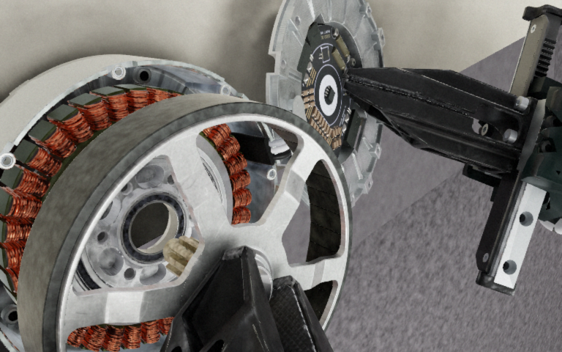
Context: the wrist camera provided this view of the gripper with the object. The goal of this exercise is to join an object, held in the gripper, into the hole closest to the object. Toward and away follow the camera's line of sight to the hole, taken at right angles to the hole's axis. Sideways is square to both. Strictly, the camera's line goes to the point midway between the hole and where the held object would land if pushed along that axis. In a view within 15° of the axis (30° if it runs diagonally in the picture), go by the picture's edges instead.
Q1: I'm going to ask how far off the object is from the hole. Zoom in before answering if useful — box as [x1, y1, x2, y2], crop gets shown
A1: [70, 140, 240, 310]
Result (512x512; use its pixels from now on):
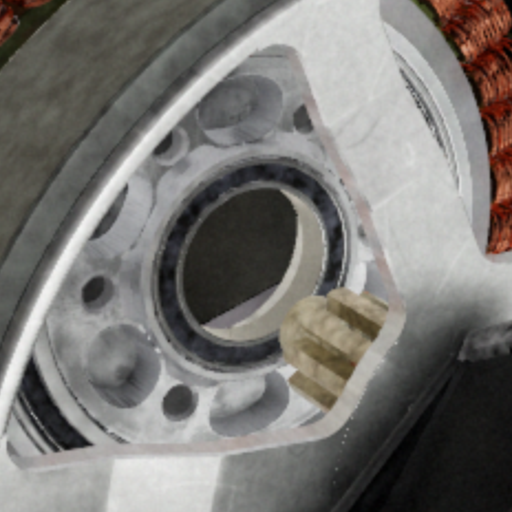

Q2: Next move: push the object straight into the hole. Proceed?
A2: Not yet. Shift the object 2.6 mm up in the image and 1.6 mm farther from the camera. Then push it straight in.

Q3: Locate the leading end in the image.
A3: (309,328)

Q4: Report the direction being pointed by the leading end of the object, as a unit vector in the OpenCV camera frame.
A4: [-0.66, -0.24, 0.71]

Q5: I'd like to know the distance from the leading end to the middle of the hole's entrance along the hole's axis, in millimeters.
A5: 14.1

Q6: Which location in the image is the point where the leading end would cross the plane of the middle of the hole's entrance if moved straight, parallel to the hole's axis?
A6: (229,282)

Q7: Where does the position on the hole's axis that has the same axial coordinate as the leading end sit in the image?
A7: (336,309)
